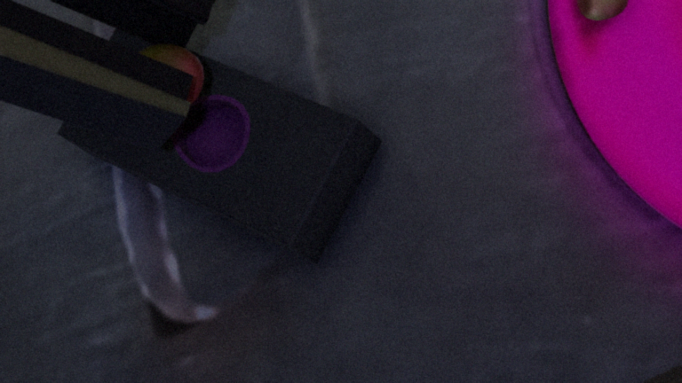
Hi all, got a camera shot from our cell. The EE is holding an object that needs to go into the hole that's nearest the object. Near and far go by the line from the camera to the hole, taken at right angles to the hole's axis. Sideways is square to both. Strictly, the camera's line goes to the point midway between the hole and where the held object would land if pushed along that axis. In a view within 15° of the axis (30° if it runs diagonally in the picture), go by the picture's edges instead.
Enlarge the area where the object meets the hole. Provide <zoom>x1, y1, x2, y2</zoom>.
<zoom>100, 10, 290, 200</zoom>
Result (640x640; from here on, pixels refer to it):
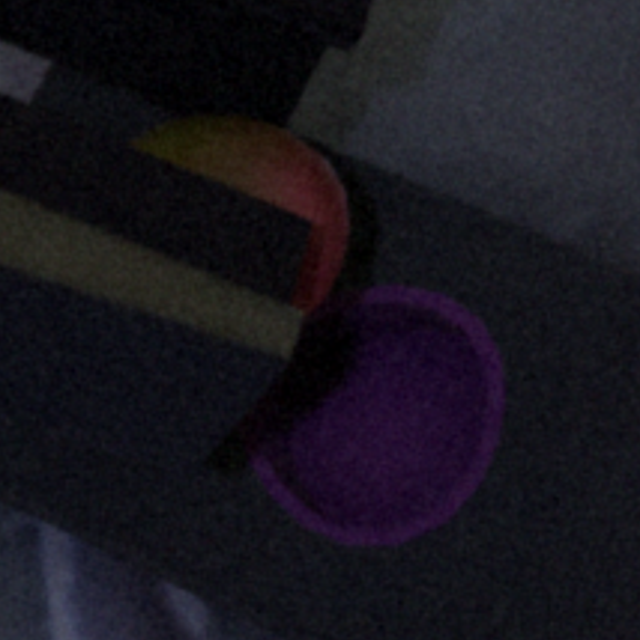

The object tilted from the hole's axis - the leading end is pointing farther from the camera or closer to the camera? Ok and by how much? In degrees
Farther, 8°

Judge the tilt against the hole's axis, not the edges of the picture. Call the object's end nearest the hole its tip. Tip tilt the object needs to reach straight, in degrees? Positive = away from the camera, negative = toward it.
-8°

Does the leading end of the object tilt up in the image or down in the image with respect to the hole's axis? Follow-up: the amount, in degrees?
Down, 5°

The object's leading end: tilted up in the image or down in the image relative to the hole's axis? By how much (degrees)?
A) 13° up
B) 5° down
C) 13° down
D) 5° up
B
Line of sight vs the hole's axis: 37°
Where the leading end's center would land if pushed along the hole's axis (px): (375, 347)

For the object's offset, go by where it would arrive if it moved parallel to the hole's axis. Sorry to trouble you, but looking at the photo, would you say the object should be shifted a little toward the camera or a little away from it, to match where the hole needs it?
toward
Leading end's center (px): (233, 239)
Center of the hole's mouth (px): (366, 414)
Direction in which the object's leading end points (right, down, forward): [0.26, 0.33, 0.91]
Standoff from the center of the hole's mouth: 22.2 mm
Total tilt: 9°
